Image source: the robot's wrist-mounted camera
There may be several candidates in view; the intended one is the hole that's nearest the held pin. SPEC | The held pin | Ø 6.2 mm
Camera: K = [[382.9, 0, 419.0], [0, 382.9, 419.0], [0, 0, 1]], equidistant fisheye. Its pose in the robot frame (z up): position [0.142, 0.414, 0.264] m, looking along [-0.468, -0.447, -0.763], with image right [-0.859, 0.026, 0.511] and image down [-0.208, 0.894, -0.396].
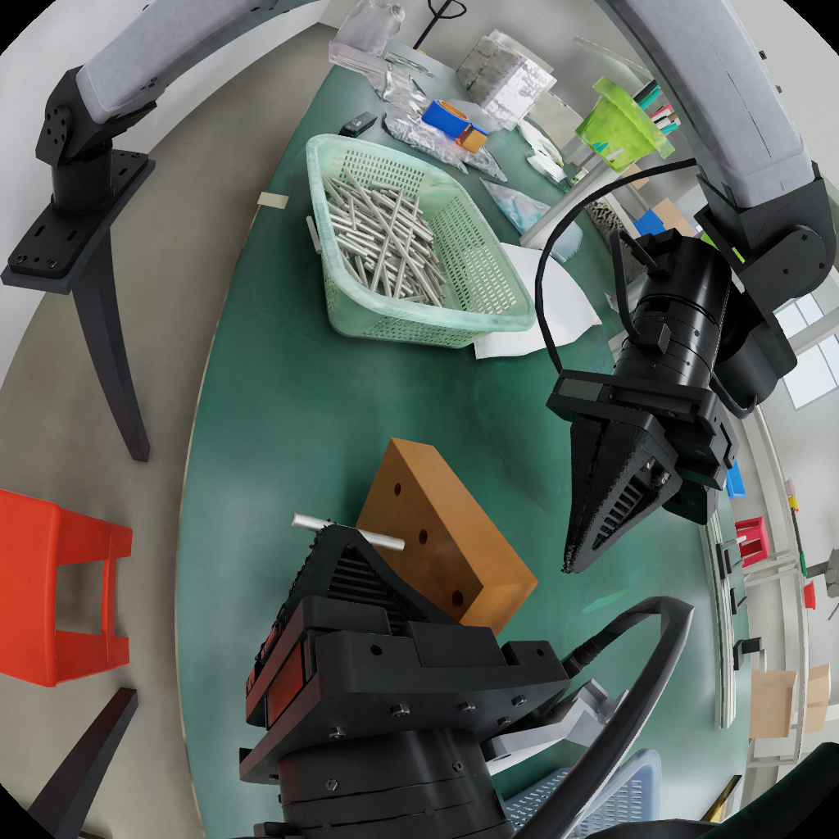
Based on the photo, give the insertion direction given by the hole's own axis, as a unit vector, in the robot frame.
[-1.00, 0.00, 0.00]
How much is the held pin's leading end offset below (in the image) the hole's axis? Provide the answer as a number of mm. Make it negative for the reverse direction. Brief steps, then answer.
Leading end at (402, 545), hole at (423, 536)
Gap along the axis ≈ 8.9 mm
Pushed straight in, it lands at (418, 546)
Its miss has a component of 10.0 px down in the image
Scale that way ≈ 2.0 px/mm
Offset = 10.0 / 2.0 = 5.0 mm
Answer: 5.0
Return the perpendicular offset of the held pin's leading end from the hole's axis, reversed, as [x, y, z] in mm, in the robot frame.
[0.0, -4.2, 5.0]
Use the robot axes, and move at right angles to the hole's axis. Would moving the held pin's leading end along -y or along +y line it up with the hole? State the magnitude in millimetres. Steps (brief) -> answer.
Move down in the image ≈ -5.0 mm, along [0.00, 0.99, -0.17]
Move farther from the camera ≈ -4.2 mm, along [0.00, -0.17, -0.99]
y: -5.0 × 0.99 + -4.2 × -0.17 = -4.2 mm
Answer: -y, 4.2 mm
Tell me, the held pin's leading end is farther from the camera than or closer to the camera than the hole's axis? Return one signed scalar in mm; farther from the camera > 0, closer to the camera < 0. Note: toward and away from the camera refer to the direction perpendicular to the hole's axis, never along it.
4.2
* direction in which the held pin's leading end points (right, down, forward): [0.84, 0.33, 0.43]
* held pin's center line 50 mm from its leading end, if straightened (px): (300, 536)
